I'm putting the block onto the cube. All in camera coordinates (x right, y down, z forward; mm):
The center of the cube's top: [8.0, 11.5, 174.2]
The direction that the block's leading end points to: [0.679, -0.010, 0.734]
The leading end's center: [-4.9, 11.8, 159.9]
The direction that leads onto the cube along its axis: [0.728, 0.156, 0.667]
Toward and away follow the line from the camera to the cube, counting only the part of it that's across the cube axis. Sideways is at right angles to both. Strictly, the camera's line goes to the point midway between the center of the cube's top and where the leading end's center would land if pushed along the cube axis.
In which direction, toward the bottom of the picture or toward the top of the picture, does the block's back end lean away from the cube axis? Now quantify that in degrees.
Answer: down, 9°

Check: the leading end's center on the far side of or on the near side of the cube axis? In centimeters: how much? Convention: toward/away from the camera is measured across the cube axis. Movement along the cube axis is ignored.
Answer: near side, 0.20 cm

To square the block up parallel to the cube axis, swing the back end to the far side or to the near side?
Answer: far side

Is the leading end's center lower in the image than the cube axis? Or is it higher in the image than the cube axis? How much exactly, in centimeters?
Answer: lower, 0.33 cm
